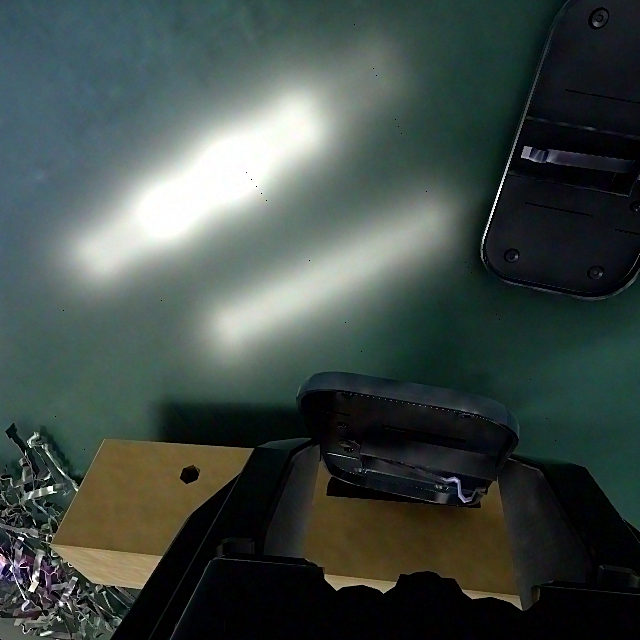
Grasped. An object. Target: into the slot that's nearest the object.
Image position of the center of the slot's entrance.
(401, 490)
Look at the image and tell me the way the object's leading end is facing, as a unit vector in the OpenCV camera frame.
[0.13, 0.52, 0.84]
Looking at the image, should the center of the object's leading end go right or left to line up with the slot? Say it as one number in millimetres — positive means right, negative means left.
+0.5
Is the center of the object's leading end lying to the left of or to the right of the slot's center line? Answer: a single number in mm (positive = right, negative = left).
-0.5
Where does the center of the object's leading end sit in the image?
(400, 487)
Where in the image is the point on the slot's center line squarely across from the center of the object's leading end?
(401, 488)
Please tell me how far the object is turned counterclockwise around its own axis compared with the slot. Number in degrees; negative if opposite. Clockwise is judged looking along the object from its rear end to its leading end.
-7
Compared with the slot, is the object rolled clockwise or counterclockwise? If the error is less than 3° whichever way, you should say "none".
clockwise
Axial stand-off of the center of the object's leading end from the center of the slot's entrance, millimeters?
1.2 mm
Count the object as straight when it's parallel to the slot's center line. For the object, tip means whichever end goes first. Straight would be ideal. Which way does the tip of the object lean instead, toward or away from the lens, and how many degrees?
Away from the lens, 15°
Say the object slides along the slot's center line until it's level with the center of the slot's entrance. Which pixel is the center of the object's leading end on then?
(400, 489)
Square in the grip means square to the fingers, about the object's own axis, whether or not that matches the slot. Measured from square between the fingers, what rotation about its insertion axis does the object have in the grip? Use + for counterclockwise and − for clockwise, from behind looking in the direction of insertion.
-8°
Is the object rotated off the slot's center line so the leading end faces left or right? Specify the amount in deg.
1° left
